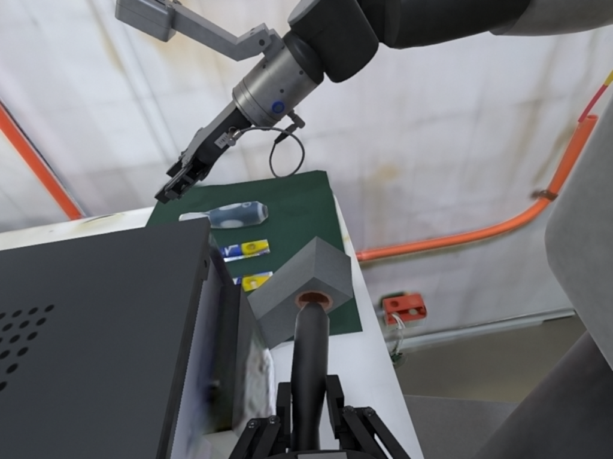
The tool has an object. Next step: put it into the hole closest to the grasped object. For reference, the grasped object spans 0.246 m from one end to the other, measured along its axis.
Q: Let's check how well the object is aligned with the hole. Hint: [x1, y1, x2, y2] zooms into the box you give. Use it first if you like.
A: [220, 250, 380, 410]
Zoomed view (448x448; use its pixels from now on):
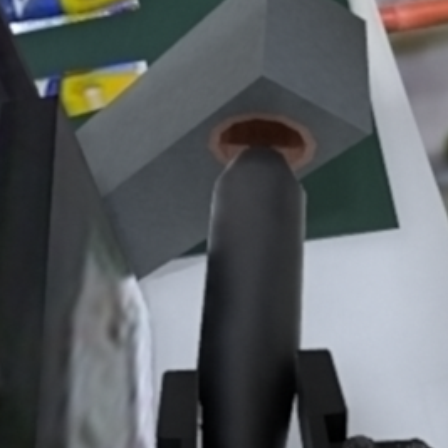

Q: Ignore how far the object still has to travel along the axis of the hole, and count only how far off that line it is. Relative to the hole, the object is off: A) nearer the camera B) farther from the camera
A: A

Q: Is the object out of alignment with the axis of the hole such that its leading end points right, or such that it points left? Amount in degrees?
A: 0 degrees
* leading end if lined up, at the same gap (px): (260, 173)

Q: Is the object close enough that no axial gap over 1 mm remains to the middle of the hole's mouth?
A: no
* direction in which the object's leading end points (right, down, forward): [0.07, -0.66, 0.75]
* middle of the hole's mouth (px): (262, 145)
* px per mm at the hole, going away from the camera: 2.1
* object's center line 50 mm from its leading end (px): (249, 352)
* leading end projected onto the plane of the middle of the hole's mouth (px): (262, 134)
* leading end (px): (261, 161)
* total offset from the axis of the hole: 5.4 mm
